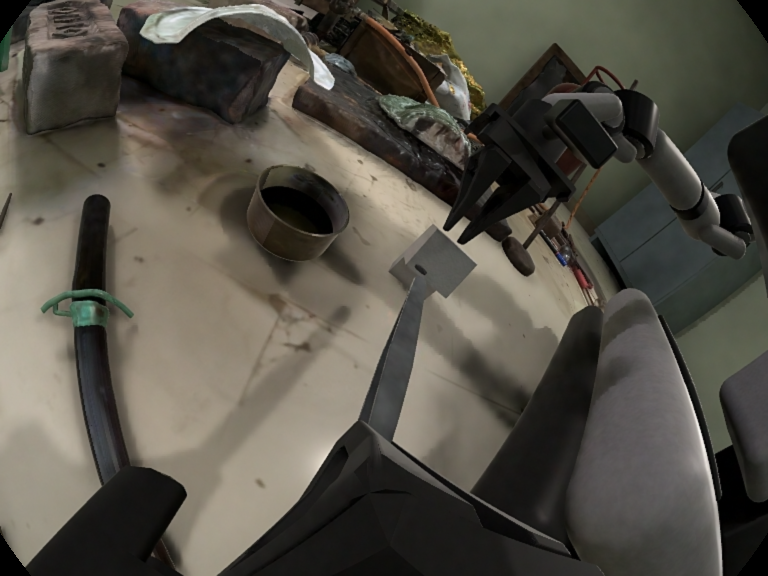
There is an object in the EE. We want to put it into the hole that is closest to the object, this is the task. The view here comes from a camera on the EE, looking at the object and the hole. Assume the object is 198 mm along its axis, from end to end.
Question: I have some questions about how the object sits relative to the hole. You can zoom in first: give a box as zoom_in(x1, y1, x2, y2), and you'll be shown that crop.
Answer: zoom_in(370, 230, 470, 330)
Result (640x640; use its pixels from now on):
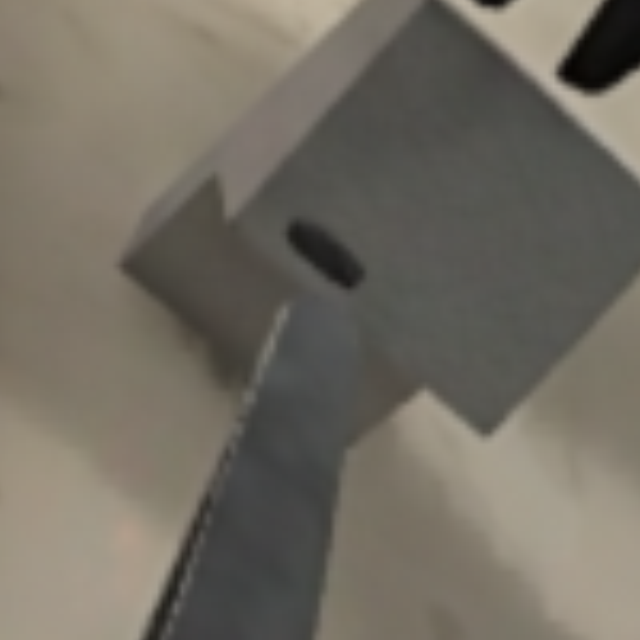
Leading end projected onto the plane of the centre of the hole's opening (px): [307, 250]
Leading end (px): [326, 316]
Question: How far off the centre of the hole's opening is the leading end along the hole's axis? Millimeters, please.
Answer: Hard to tell from this far: about 14 to 42 mm. A closer look would help.
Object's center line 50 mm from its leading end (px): [269, 514]
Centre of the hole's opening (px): [325, 253]
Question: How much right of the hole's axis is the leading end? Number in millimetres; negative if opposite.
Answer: -2.5
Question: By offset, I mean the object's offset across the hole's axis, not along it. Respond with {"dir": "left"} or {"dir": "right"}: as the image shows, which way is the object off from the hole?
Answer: {"dir": "left"}
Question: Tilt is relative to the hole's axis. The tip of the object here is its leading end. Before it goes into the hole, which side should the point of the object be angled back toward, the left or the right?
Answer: It should be angled back toward the left.
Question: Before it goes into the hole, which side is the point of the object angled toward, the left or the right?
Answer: It's angled toward the right.
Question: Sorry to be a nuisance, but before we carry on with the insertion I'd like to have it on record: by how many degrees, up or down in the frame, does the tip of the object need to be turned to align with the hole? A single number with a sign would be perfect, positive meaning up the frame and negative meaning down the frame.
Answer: -7°
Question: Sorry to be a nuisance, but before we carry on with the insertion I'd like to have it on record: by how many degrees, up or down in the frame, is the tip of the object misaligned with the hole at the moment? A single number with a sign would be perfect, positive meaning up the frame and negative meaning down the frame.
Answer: +7°
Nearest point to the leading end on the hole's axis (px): [347, 320]
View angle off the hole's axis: 15 deg
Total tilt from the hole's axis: 13 deg
